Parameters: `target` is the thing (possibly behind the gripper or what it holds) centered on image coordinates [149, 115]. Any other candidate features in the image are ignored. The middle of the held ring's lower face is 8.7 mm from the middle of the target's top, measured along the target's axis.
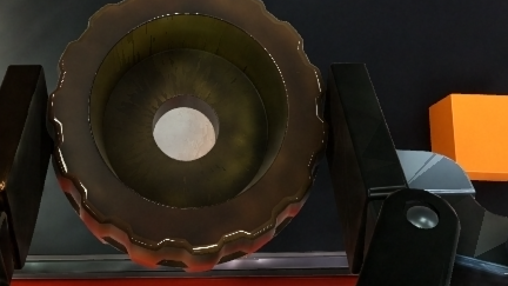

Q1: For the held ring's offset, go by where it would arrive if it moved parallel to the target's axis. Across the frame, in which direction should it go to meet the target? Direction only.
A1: left
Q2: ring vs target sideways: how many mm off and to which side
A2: 9 mm, right
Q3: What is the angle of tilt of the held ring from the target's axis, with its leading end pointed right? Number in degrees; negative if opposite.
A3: -1
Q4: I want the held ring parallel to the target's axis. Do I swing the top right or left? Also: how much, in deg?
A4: 1 degree left
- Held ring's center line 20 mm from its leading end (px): (186, 119)
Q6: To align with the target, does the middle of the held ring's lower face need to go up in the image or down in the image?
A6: Up
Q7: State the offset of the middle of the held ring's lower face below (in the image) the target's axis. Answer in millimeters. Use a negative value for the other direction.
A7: +7
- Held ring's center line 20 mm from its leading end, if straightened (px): (184, 127)
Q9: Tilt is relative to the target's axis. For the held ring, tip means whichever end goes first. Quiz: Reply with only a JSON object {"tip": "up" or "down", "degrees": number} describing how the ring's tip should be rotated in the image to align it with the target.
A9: {"tip": "up", "degrees": 5}
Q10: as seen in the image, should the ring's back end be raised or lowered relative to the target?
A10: it should be lowered.
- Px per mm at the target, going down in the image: 3.9
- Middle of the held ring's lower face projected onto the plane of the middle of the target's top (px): (183, 142)
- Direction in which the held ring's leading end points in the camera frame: [-0.02, 0.38, 0.93]
